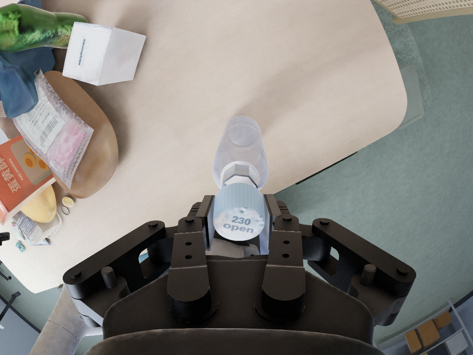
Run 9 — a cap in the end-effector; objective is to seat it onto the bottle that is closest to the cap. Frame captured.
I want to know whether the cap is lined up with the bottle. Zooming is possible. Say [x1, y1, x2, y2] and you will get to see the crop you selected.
[170, 150, 270, 250]
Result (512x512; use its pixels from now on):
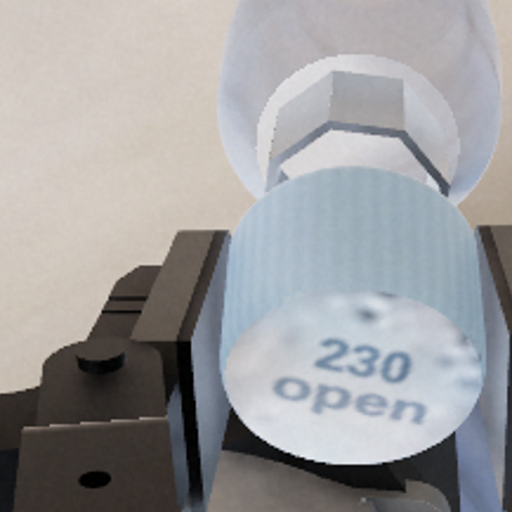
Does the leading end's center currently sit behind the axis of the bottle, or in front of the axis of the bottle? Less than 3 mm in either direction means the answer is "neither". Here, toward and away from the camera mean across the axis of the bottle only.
neither
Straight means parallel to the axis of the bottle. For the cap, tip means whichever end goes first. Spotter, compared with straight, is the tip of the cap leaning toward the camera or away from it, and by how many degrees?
Toward the camera, 9°
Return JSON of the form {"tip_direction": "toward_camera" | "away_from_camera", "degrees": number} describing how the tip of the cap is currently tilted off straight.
{"tip_direction": "toward_camera", "degrees": 9}
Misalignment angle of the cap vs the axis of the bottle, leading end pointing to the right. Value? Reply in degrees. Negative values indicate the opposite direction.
-2
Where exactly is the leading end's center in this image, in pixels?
[353, 262]
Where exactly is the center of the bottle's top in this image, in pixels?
[354, 207]
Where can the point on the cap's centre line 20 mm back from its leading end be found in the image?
[353, 370]
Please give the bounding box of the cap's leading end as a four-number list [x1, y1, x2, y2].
[228, 162, 478, 350]
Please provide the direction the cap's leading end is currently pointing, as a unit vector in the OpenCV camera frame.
[0.01, -0.58, 0.81]
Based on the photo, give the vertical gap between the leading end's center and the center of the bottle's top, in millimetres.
15 mm
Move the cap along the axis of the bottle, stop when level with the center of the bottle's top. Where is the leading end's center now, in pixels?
[356, 207]
